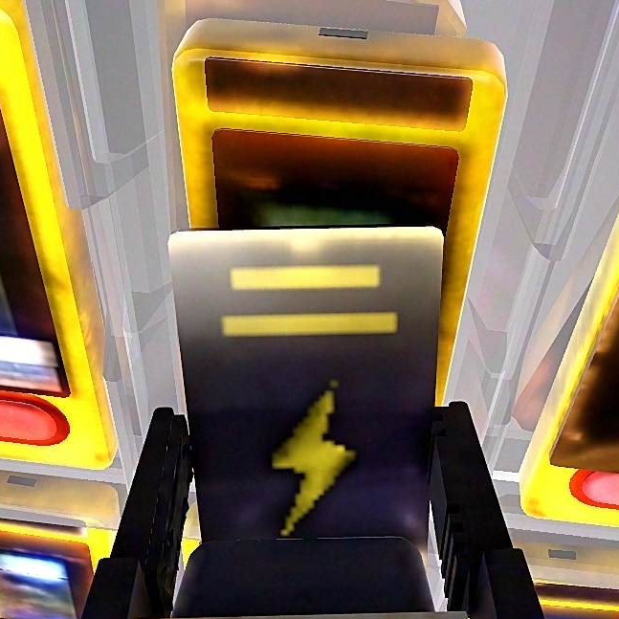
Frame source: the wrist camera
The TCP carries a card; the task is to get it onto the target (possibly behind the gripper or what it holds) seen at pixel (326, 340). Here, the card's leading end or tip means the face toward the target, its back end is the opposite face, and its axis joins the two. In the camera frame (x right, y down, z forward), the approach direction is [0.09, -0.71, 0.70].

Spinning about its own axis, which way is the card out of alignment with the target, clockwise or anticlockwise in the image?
It's out anticlockwise.
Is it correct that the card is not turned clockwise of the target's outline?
Yes
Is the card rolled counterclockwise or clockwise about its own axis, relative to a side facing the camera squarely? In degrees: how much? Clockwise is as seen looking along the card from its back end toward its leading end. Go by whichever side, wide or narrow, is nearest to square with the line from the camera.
counterclockwise, 2°
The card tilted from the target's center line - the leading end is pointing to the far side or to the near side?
far side
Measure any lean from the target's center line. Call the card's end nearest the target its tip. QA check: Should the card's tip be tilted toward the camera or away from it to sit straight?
The tip should be tilted 19° toward the camera.
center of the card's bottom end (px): (312, 439)
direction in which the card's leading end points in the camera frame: [-0.02, -0.45, 0.89]
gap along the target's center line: 28.6 mm
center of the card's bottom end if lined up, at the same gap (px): (311, 438)
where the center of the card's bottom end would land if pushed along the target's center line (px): (326, 342)
